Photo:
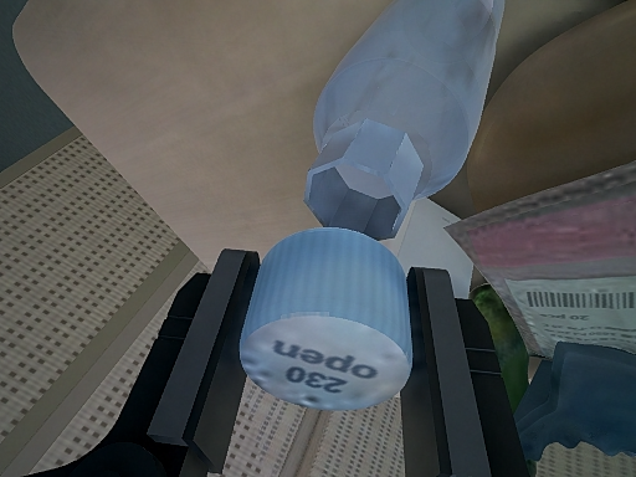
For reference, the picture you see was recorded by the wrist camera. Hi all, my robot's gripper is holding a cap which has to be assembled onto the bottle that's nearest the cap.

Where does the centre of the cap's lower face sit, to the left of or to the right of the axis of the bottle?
right

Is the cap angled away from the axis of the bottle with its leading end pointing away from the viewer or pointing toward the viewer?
away

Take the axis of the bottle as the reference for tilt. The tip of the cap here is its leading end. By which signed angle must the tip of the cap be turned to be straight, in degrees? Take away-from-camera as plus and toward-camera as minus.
-14°

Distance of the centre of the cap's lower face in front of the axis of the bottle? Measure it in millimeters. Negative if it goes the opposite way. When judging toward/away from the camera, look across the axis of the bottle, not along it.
-5.3

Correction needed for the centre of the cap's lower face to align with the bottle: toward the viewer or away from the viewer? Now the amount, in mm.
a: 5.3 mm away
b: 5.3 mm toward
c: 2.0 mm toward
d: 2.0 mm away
b

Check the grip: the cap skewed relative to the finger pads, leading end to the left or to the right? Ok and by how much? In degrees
0°

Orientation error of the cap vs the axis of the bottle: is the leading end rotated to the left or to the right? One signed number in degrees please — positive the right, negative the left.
-14

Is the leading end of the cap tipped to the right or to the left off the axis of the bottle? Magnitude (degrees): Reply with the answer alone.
14° left
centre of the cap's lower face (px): (331, 283)
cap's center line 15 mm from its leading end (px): (326, 337)
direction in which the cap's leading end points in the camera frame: [0.10, -0.62, 0.78]
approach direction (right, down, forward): [0.38, -0.70, 0.60]

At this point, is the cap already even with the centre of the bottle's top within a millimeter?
no
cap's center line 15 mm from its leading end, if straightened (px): (305, 339)
